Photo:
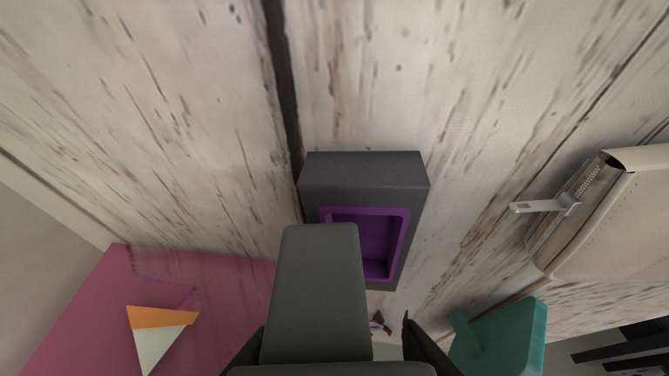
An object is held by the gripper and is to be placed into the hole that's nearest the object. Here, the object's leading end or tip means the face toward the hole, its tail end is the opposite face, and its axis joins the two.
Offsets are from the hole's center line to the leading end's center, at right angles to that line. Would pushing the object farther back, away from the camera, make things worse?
No

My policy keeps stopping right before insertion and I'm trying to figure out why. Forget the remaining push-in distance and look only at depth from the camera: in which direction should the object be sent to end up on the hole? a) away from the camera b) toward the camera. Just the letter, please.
a

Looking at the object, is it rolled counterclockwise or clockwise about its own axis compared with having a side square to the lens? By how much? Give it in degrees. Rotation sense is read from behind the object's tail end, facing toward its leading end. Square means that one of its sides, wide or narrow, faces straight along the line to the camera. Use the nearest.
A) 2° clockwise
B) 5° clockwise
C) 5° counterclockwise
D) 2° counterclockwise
C

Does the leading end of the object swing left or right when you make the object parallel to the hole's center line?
Right

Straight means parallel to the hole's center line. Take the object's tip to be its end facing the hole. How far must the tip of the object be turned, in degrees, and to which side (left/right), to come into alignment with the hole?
7 degrees, right

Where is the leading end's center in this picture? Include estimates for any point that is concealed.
[325, 256]

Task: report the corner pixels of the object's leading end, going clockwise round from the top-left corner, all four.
[283, 223], [356, 219], [354, 279], [305, 281]

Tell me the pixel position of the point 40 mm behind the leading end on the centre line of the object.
[325, 340]

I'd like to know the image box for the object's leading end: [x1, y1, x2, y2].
[283, 219, 356, 281]

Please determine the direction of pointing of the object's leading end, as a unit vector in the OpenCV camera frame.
[-0.02, -0.70, 0.71]

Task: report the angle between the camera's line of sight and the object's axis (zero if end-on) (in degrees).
63°

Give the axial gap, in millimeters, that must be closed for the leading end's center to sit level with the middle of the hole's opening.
6.7 mm

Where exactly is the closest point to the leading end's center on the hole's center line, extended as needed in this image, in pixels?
[362, 262]

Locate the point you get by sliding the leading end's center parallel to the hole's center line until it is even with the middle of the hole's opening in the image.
[327, 246]
